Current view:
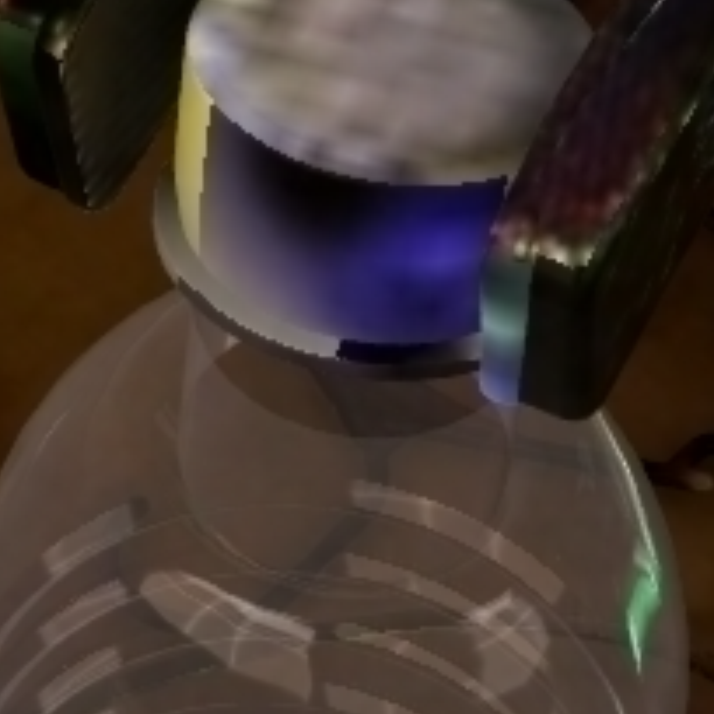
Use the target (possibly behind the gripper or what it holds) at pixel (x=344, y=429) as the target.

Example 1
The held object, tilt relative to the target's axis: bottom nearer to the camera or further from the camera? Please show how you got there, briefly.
Bottom at (370, 239)
10 mm back along its center line: (387, 133)
If it were straight, that would be at (384, 149)
The difference has a component of 18.0 px further from the camera
At about 10.44 px/mm, that's 18.0 / 10.44 = 1.7 mm
Its tail end leans asin(1.7 / 10) = 10° that way, so its bottom points nearer to the camera
Final answer: nearer
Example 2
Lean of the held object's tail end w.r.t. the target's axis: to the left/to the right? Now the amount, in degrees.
0°
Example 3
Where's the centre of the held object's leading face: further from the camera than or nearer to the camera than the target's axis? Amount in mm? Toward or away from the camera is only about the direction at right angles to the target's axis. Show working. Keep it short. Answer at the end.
Bottom at (370, 239), target at (344, 429)
Gap along the axis ≈ 18.0 mm
Pushed straight on, it lands at (348, 389)
Its miss has a component of 40.1 px further from the camera
Scale that way ≈ 10.29 px/mm
Offset = 40.1 / 10.29 = 3.9 mm
Final answer: further, 3.9 mm
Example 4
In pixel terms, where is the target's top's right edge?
(585, 465)
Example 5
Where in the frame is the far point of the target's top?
(371, 246)
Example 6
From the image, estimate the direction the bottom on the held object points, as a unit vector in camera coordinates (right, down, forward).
[-0.08, 0.74, 0.67]
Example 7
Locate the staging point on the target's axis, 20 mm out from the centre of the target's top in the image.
(369, 263)
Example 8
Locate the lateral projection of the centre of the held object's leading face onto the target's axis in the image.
(366, 280)
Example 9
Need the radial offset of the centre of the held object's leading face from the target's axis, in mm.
3.9 mm
